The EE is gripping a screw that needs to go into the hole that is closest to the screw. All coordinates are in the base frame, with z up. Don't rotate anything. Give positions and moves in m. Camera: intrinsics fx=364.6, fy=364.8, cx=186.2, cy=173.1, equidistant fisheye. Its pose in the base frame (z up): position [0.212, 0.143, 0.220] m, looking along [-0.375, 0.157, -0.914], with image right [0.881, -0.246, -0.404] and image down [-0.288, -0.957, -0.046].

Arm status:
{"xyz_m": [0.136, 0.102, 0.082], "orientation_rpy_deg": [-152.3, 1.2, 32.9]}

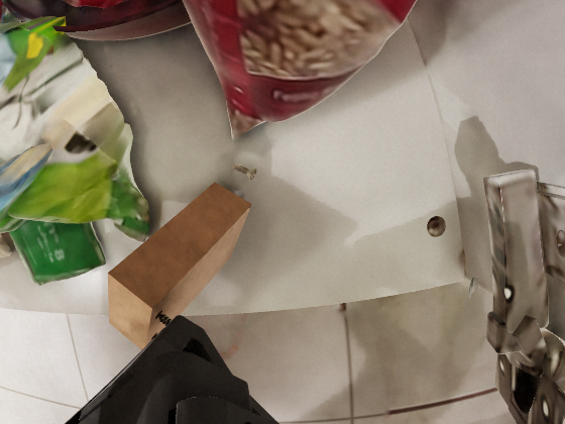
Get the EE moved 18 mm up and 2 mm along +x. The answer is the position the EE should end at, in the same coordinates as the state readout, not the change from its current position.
[0.138, 0.102, 0.100]
